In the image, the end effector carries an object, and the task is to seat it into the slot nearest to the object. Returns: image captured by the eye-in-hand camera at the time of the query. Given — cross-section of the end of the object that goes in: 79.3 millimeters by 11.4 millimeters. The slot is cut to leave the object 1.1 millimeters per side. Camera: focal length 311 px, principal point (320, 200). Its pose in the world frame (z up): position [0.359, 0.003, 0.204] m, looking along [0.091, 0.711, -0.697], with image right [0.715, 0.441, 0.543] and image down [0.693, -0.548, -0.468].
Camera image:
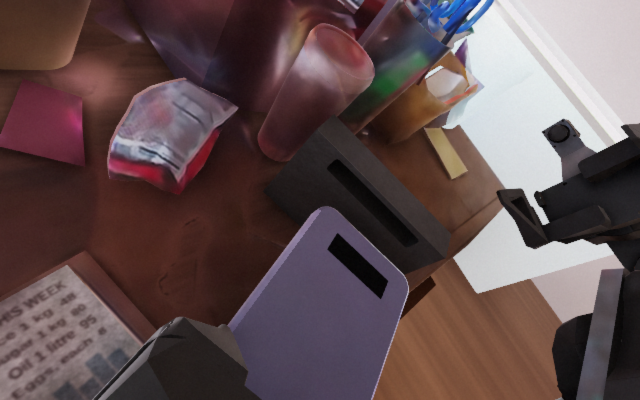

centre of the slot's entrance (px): (373, 204)
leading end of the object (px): (365, 243)
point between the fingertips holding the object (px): (285, 393)
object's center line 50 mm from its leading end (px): (332, 308)
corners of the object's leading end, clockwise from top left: (323, 210), (332, 204), (407, 276), (396, 280)
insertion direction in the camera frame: [0.44, -0.55, 0.71]
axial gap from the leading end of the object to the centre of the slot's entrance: 27.7 mm
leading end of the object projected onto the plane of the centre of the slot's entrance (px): (378, 218)
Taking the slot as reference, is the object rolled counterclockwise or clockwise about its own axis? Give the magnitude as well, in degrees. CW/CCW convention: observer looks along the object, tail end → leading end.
clockwise, 1°
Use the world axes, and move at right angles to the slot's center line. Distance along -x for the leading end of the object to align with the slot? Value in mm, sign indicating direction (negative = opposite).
10.8
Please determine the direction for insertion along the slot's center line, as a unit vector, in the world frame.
[0.00, 1.00, 0.00]
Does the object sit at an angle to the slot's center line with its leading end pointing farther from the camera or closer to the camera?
closer
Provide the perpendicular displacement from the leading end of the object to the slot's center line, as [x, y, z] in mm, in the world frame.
[-10.8, 0.0, 5.2]
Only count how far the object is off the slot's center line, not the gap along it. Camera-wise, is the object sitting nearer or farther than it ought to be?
farther
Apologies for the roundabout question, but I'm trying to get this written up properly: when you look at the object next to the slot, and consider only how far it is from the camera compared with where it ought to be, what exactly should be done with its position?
Move it closer to the camera
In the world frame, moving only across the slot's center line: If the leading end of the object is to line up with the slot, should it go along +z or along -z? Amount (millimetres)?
+z, 5.2 mm
